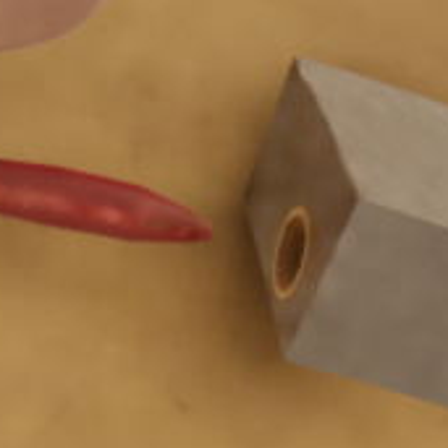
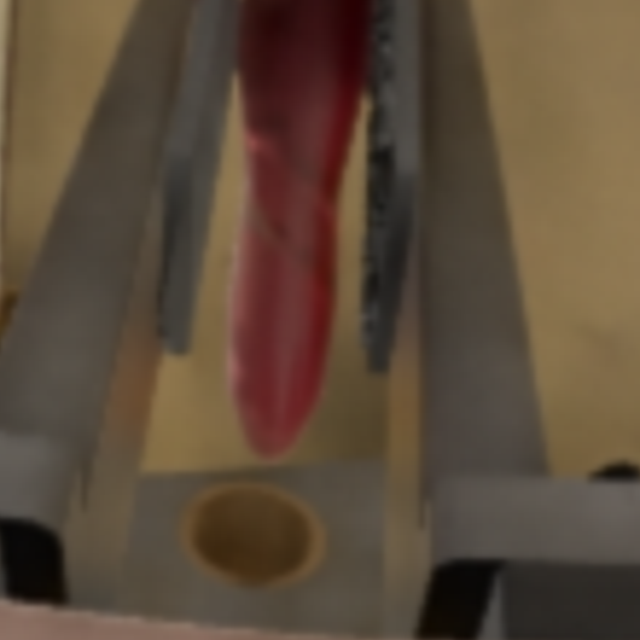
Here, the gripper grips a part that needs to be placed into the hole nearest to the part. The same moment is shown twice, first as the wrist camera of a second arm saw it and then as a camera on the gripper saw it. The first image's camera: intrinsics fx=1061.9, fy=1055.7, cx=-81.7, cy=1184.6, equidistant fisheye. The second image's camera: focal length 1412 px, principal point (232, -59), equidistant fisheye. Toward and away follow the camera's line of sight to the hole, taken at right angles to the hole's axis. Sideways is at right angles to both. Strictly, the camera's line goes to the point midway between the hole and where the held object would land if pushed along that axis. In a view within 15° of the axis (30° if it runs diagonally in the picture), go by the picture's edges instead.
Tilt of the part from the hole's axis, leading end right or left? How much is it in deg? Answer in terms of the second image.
4° right

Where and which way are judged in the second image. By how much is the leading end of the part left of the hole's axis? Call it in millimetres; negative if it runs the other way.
0

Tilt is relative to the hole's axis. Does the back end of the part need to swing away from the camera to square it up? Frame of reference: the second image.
Yes
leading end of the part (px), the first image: (208, 232)
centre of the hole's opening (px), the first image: (290, 252)
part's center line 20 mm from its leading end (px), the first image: (119, 210)
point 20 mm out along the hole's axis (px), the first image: (200, 231)
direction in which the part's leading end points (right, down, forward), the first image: [0.98, -0.04, 0.20]
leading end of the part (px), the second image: (269, 452)
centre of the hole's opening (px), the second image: (252, 533)
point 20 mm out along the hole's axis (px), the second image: (269, 444)
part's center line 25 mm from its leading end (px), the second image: (278, 343)
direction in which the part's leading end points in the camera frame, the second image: [-0.03, 0.85, 0.53]
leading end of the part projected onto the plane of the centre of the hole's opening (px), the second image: (253, 533)
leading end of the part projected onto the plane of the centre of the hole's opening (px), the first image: (290, 252)
